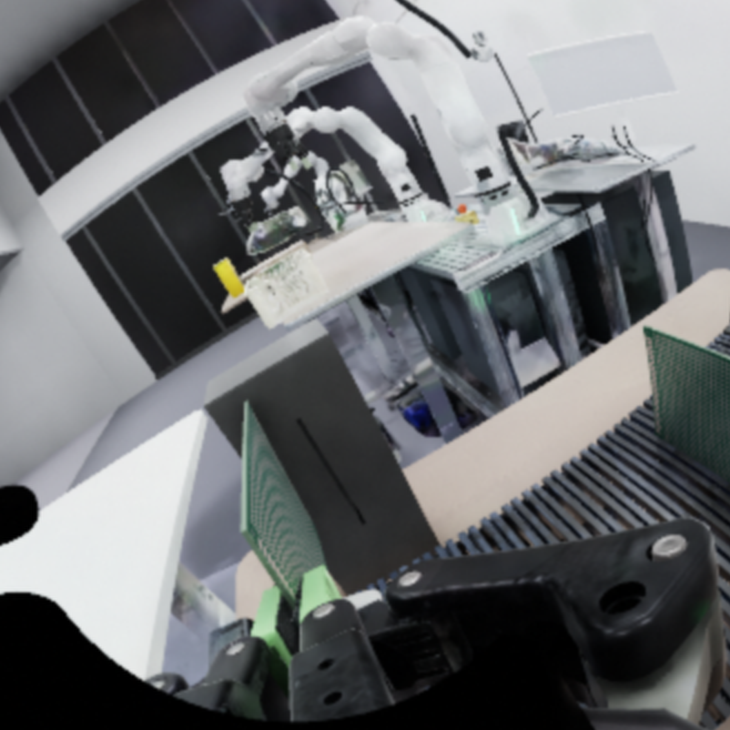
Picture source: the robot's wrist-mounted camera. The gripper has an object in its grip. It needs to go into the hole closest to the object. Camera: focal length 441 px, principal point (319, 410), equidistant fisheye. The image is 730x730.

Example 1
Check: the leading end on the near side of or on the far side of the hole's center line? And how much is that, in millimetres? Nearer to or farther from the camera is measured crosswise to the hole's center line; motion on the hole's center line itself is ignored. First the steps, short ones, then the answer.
Leading end at (281, 469), hole at (334, 476)
Gap along the axis ≈ 6.3 mm
Pushed straight in, it lands at (280, 463)
Its miss has a component of 27.8 px to the near side
Scale that way ≈ 1.59 px/mm
Offset = 27.8 / 1.59 = 17.5 mm
Final answer: near side, 17.5 mm
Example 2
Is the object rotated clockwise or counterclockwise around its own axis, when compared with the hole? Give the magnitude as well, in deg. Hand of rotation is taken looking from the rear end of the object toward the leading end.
clockwise, 5°
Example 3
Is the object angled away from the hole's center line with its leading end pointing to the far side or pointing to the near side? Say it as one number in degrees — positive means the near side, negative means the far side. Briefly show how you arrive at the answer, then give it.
If it were straight, the object would be seen about 30° from end-on
It's seen about 23° from end-on
Its rear end leans 30 - 23 = 7° to the near side, so its leading end points to the far side
Final answer: -7
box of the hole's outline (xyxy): [295, 417, 366, 525]
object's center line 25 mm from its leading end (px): (285, 490)
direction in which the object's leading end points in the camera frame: [-0.15, -0.27, 0.95]
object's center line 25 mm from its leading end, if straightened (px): (287, 495)
